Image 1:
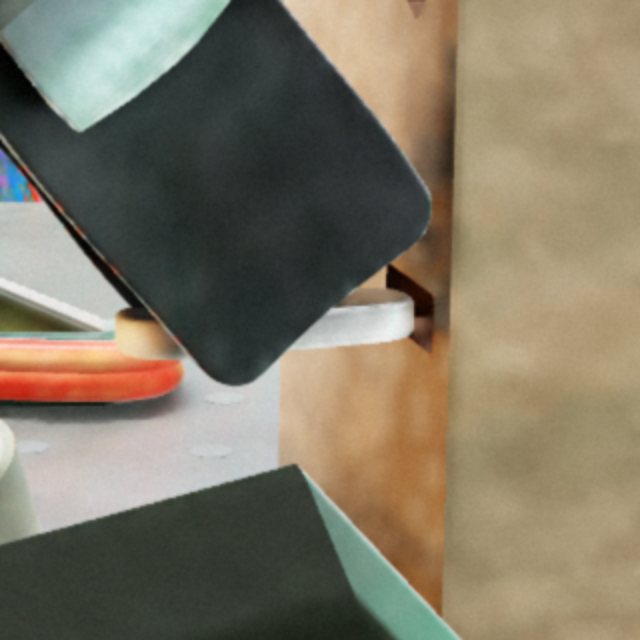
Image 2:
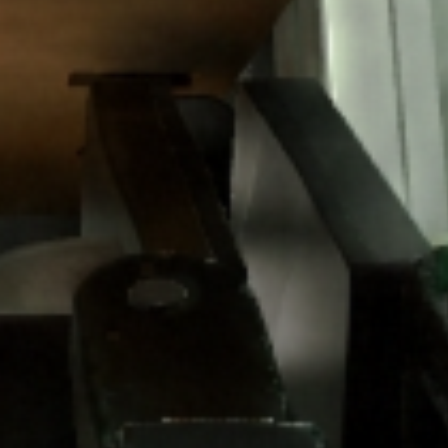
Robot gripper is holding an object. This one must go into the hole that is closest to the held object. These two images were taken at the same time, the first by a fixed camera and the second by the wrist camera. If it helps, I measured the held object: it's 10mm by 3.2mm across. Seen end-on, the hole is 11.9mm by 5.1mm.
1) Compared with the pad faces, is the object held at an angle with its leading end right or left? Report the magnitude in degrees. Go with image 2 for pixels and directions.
Hard to tell from this view: somewhere between 25 degrees left and 6 degrees right. I'd look again from closer, or from another side.
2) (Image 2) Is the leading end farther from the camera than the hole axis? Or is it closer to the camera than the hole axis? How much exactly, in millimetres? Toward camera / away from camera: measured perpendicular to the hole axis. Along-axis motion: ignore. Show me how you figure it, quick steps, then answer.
Image 2: leading end at (189, 97), hole at (131, 79)
Image 1: leading end at (407, 311), hole at (409, 307)
Let g be the gap along the axis, d the offset away from image 2's camera, and s the offset to the right in image 2
s ≈ 5.2 mm
In image 2 it looks 1.8 mm out along the axis: 0.96 g + 0.28 d = 1.8
In image 1 it looks 0.3 mm across the axis (down is positive): 0.99 d + 0.11 s = 0.3
Solving: g = 2.0 mm, d = -0.3 mm
Answer: 0.3 mm closer
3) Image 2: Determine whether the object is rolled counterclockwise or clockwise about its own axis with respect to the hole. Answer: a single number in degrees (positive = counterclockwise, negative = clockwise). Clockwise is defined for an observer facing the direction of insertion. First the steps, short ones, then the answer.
Across its leading end, its midline runs from (146, 98) to (231, 96)
Matched to the hole, that would run from (147, 97) to (231, 98)
So it's rolled about 7° counterclockwise
Answer: 7
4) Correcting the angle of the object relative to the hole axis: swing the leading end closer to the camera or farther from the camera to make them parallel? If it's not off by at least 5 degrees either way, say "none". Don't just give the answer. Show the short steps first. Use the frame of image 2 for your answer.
If it were straight, the object would be seen about 74° from end-on
It's seen about 75° from end-on
Its back end leans 75 - 74 = 1° farther from the camera, so its leading end points closer to the camera
Answer: none
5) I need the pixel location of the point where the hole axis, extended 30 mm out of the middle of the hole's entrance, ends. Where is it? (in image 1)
(53, 332)
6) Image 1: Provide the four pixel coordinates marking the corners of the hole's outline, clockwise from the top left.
(386, 260), (434, 295), (432, 356), (385, 318)
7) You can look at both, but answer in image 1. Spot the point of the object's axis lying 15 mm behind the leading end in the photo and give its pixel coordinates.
(228, 325)
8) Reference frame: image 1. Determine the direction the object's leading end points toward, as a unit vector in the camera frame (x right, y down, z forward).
[0.94, -0.08, 0.34]
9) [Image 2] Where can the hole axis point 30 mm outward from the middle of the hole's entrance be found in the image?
(147, 413)
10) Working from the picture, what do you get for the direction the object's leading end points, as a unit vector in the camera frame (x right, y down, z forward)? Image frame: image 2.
[0.01, -0.93, 0.36]
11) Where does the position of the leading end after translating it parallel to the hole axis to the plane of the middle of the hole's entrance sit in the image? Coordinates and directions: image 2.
(187, 76)
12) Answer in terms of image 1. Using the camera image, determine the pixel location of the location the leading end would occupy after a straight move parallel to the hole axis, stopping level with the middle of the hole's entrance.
(429, 309)
